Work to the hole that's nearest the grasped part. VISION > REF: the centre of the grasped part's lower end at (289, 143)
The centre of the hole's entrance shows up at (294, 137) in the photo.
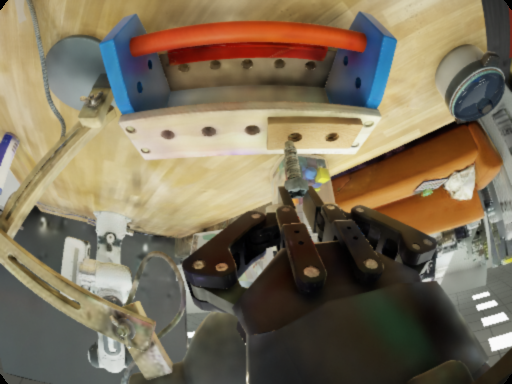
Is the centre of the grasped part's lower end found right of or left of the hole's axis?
left
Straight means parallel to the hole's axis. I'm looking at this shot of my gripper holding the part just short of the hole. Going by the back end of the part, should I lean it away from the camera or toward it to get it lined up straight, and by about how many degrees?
Away from the camera, 5°
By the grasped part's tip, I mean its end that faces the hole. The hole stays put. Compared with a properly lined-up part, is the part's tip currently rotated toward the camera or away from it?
The tip is rotated 5° away from the camera.
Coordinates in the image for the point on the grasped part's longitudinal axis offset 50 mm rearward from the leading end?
(296, 192)
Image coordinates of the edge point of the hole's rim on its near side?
(294, 133)
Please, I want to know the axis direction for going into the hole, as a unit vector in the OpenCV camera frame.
[-0.05, -0.92, 0.38]
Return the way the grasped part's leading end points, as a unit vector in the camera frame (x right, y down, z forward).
[-0.03, -0.89, 0.45]
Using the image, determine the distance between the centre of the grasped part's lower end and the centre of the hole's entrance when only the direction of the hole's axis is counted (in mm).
5.6 mm
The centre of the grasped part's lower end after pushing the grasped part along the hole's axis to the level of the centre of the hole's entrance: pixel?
(288, 138)
